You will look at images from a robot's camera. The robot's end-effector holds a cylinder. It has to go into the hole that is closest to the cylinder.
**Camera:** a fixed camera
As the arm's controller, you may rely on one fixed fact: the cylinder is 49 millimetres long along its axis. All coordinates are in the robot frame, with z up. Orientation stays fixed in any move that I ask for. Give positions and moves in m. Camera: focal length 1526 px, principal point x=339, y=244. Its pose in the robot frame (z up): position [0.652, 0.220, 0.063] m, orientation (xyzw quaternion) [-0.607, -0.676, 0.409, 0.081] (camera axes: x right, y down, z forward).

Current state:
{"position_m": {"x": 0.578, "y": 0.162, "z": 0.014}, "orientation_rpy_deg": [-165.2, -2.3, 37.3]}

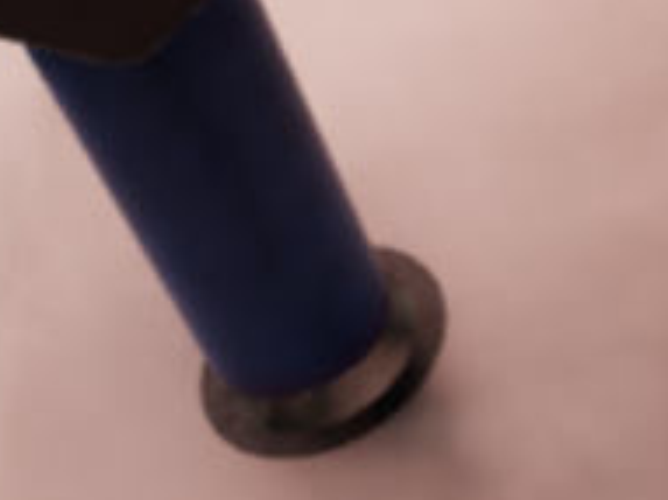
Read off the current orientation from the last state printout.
[-165.2, -2.3, 37.3]
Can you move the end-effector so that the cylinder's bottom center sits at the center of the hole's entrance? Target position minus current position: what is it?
{"x": 0.000, "y": 0.000, "z": -0.003}
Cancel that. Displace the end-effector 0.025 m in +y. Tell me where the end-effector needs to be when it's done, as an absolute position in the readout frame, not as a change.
{"x": 0.578, "y": 0.187, "z": 0.014}
